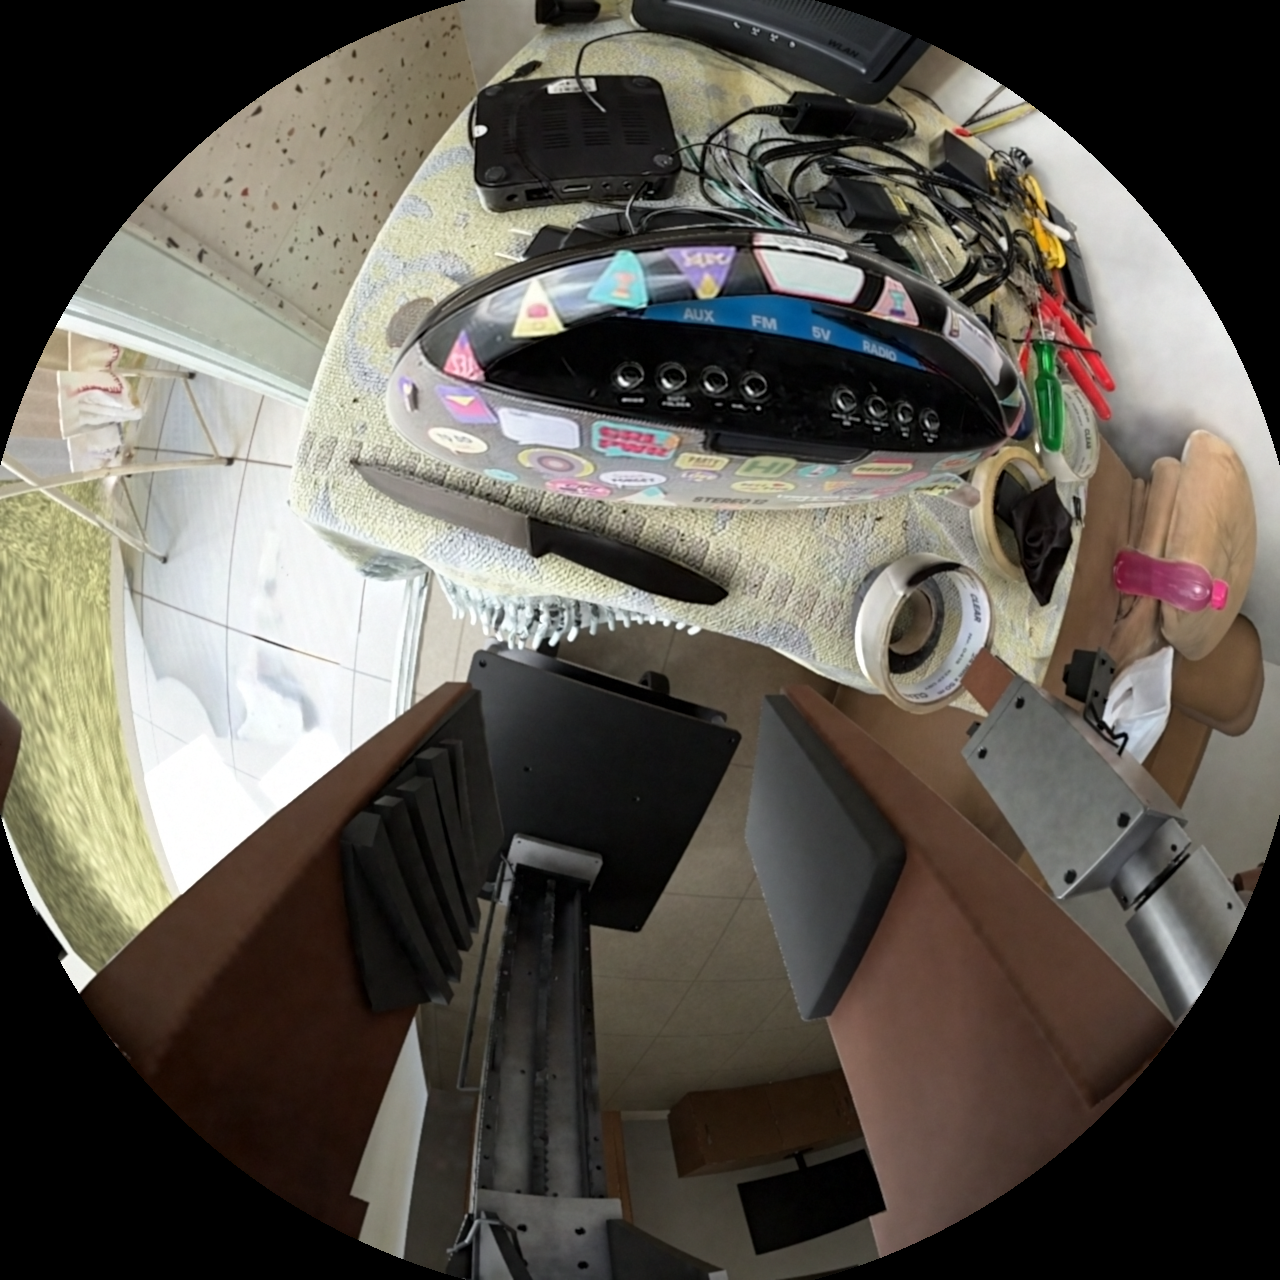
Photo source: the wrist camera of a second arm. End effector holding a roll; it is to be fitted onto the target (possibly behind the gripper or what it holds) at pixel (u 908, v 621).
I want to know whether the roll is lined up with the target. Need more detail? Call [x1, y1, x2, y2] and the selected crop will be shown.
[770, 520, 1030, 780]
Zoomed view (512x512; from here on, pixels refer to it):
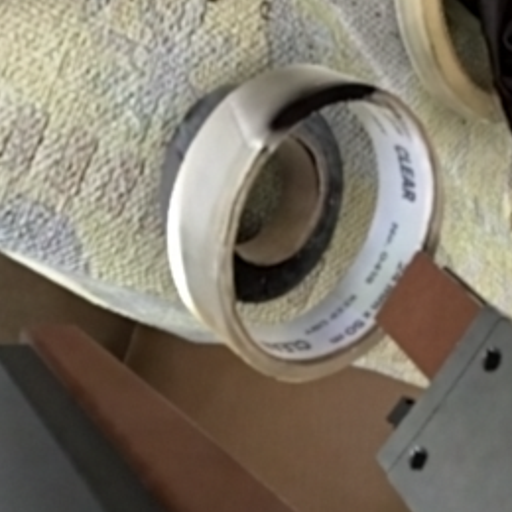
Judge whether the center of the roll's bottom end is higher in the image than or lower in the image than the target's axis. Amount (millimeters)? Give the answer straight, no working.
lower, 0.8 mm
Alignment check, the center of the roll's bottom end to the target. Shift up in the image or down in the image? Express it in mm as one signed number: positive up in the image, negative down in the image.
0.8
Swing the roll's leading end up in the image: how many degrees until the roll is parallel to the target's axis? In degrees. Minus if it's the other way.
-6
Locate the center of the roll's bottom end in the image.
(288, 207)
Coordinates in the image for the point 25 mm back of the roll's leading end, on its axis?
(336, 232)
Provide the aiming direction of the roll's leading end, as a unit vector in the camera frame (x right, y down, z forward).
[-0.08, -0.33, 0.94]
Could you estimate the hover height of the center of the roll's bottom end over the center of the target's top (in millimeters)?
8.2 mm
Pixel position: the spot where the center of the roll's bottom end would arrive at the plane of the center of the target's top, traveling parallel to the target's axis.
(273, 201)
